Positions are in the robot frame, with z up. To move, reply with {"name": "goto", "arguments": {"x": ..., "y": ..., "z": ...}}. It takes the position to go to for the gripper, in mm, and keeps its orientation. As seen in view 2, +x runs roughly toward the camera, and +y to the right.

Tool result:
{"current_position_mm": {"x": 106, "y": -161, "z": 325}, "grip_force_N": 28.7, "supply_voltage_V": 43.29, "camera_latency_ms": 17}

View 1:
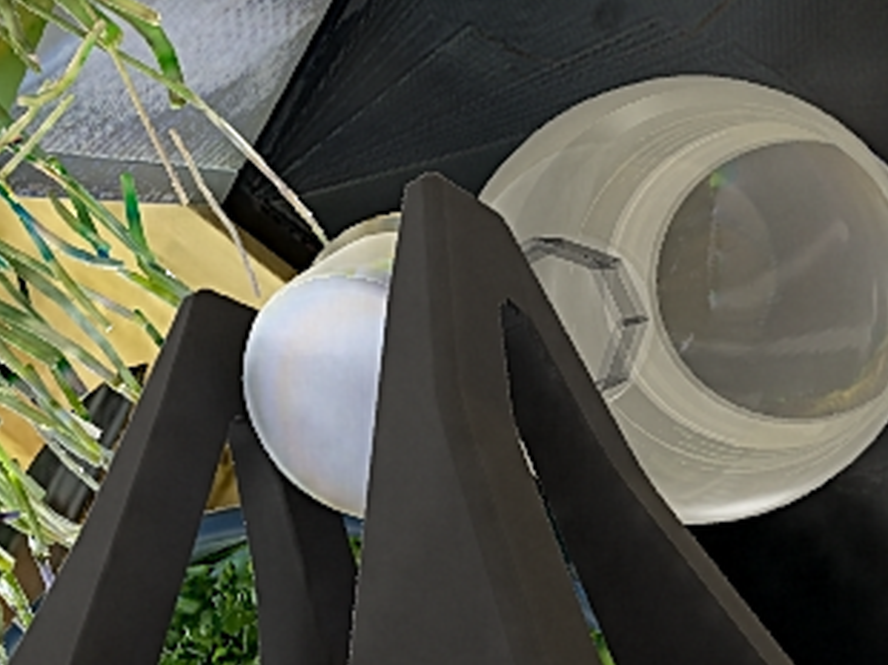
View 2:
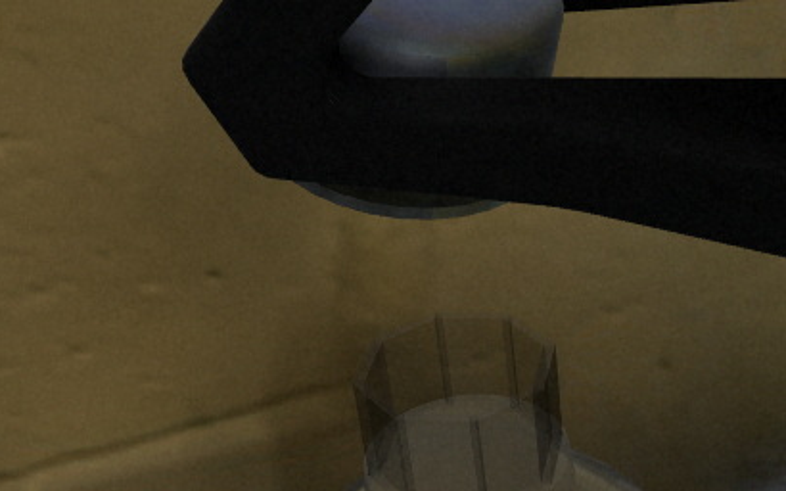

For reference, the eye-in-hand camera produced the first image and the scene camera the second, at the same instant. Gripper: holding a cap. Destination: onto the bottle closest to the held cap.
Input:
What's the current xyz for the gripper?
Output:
{"x": 106, "y": -161, "z": 325}
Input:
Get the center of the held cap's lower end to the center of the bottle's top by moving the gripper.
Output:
{"name": "goto", "arguments": {"x": 103, "y": -159, "z": 291}}
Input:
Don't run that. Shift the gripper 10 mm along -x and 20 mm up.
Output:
{"name": "goto", "arguments": {"x": 96, "y": -161, "z": 345}}
